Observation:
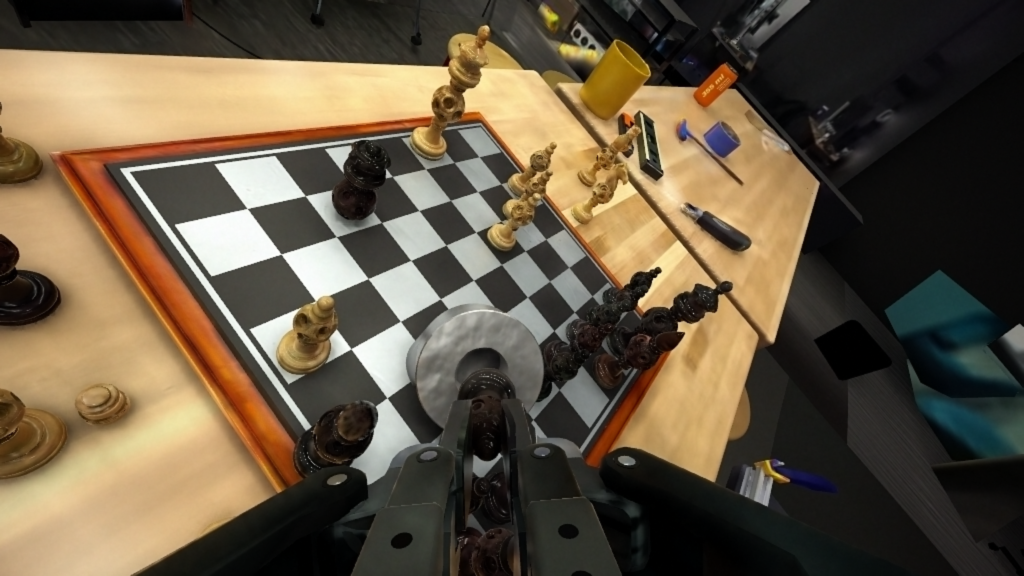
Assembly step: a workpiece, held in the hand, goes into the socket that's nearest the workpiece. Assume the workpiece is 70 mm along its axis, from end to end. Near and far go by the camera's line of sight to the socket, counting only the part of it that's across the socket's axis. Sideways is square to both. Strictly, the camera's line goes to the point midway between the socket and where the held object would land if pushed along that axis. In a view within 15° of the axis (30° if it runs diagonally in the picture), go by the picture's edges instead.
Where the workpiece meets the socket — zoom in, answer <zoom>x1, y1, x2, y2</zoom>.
<zoom>400, 310, 630, 540</zoom>
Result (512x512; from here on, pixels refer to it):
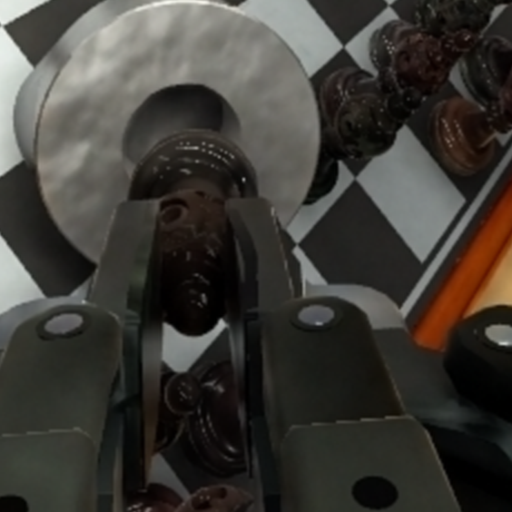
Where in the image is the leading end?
(193, 193)
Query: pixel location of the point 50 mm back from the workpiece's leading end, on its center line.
(195, 270)
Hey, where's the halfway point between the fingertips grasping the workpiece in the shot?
(192, 262)
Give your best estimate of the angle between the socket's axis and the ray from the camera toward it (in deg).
18 degrees
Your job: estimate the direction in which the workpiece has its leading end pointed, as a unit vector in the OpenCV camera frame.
[-0.07, 0.04, 1.00]
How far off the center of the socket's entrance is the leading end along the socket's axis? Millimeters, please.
29 mm
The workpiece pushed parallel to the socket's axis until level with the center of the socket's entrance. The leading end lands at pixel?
(175, 155)
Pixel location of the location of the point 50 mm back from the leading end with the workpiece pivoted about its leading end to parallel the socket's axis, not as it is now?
(244, 295)
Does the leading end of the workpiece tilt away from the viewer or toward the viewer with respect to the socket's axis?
away
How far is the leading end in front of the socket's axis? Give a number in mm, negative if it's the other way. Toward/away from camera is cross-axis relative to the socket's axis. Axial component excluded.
-2
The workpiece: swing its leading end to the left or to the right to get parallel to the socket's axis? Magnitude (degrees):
left, 6 degrees
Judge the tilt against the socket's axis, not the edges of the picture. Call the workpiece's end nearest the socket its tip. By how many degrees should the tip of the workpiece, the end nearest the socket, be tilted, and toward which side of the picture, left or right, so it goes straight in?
6° to the left
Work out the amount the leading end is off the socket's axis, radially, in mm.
4 mm
